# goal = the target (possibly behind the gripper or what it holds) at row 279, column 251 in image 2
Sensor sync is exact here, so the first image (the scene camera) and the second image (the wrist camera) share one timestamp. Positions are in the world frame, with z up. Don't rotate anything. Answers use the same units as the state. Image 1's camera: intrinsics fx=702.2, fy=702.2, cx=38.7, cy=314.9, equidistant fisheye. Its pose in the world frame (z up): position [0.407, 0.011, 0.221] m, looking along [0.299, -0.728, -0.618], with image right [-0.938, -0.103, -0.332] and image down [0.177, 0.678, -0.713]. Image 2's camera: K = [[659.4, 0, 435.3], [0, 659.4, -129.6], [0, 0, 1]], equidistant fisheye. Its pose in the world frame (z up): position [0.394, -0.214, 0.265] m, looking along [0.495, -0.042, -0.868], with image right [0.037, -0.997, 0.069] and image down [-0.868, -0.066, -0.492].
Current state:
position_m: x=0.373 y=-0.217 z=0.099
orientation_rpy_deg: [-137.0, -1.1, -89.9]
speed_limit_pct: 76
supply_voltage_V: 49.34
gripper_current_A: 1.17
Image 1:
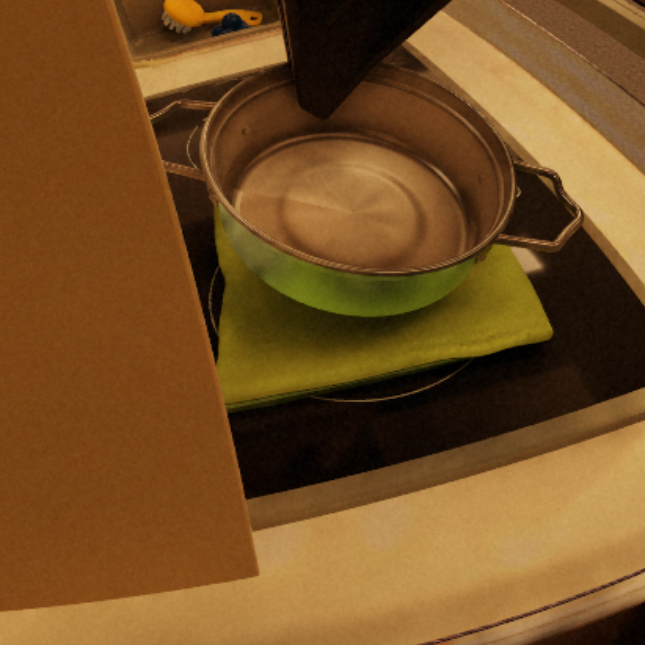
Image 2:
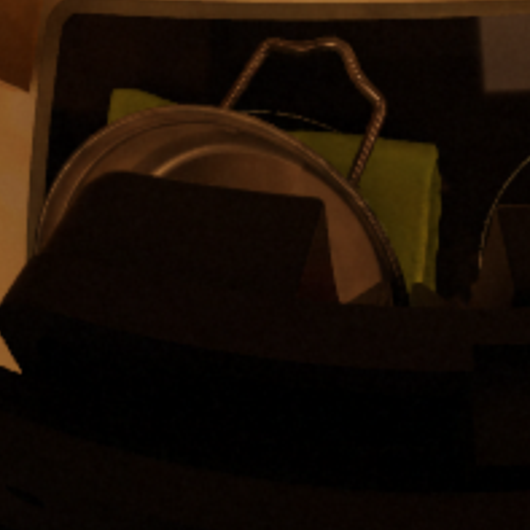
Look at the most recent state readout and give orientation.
[-137.0, -1.1, -89.9]
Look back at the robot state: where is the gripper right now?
x=0.373 y=-0.217 z=0.099
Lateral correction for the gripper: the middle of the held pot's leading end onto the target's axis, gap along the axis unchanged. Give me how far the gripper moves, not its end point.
x=0.000 y=0.002 z=0.000
